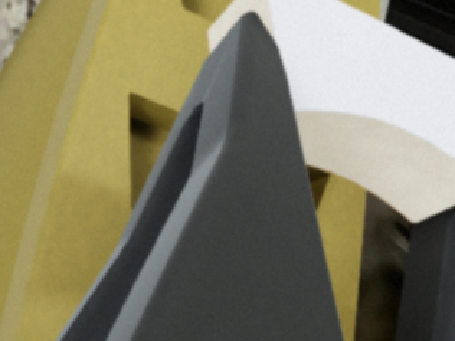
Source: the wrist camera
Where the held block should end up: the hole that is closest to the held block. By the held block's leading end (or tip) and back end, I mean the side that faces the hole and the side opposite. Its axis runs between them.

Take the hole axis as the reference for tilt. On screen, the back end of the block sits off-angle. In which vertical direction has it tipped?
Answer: Up

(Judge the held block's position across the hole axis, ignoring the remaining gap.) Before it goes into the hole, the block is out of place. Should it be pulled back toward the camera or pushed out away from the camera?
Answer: Pushed out

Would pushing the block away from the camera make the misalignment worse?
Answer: No
